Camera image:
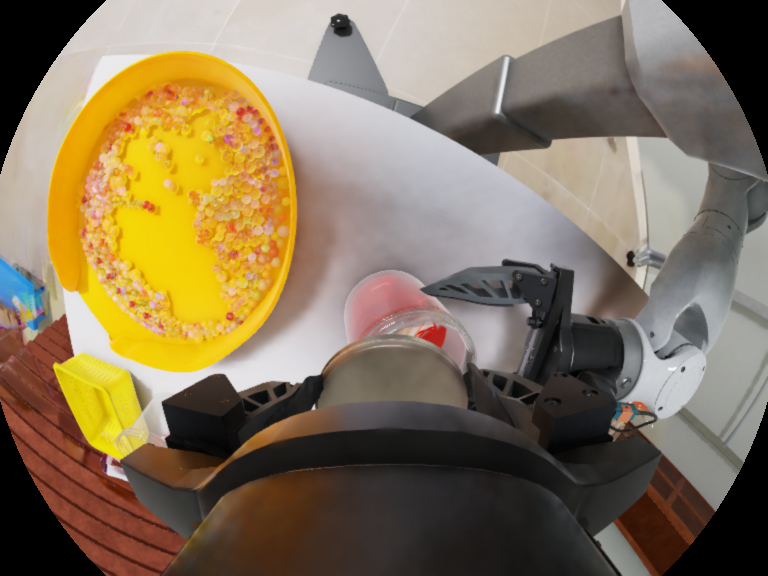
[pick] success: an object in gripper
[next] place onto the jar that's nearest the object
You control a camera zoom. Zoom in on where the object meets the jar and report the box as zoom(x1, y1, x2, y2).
zoom(200, 216, 560, 576)
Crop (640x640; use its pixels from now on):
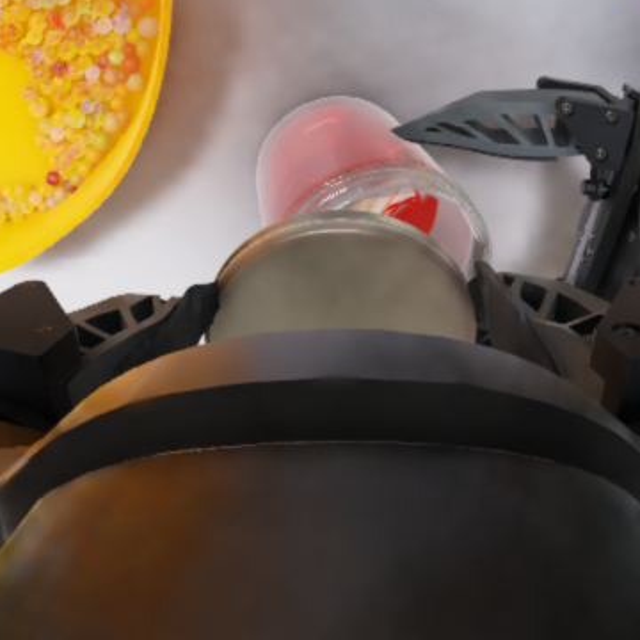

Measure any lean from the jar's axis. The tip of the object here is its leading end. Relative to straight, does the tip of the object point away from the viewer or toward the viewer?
away

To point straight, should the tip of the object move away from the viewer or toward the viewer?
toward

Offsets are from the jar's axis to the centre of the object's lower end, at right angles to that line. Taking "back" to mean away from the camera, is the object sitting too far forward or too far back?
too far forward

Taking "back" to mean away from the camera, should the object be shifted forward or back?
back
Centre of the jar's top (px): [390, 285]
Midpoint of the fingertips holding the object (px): [340, 280]
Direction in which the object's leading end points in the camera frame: [0.02, -0.21, 0.98]
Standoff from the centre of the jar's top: 19.3 mm
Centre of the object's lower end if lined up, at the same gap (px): [407, 321]
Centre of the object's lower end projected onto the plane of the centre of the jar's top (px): [327, 293]
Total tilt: 16 degrees
